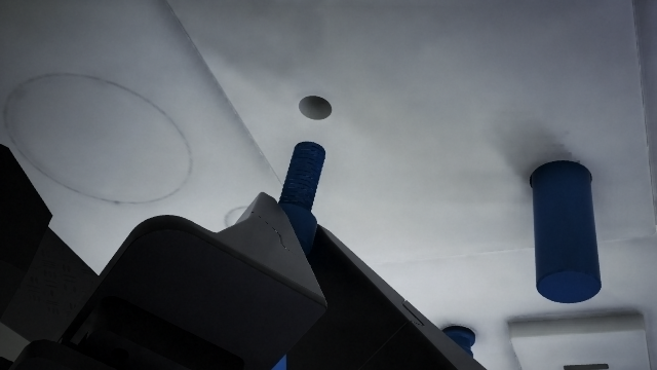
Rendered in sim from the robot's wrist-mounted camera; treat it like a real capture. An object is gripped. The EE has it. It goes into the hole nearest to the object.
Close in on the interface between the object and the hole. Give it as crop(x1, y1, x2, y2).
crop(180, 50, 400, 270)
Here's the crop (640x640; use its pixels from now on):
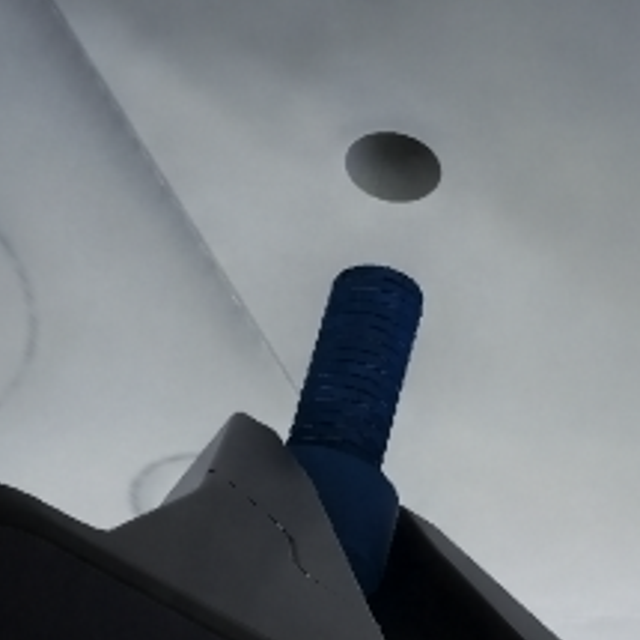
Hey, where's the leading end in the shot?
(378, 292)
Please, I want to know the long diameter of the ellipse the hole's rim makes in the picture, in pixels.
96 px
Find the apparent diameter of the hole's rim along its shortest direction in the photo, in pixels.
67 px
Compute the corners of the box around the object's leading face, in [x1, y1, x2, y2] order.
[333, 263, 424, 321]
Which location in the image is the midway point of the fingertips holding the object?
(312, 500)
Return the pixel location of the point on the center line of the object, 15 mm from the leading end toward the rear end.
(339, 434)
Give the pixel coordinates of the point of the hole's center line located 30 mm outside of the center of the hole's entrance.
(341, 416)
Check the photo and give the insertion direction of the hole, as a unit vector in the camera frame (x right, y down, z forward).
[0.14, -0.77, 0.63]
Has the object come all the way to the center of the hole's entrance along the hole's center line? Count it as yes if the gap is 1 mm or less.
no
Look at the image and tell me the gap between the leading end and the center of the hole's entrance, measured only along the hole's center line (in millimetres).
20 mm
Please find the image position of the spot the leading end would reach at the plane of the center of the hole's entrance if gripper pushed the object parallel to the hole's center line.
(410, 136)
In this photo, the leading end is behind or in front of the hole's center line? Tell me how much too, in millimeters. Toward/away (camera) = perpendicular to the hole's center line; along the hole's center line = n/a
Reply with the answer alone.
in front, 5 mm
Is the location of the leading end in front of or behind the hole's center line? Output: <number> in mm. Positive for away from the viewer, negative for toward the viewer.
-5
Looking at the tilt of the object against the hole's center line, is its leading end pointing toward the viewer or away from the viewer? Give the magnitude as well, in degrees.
toward, 6°
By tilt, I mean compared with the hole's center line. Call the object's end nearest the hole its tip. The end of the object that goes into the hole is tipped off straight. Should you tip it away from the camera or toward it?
away
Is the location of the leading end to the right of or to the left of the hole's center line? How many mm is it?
right, 1 mm
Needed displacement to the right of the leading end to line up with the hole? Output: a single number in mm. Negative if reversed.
-1
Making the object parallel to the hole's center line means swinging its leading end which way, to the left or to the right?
left
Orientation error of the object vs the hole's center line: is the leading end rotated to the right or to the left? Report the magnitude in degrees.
right, 3°
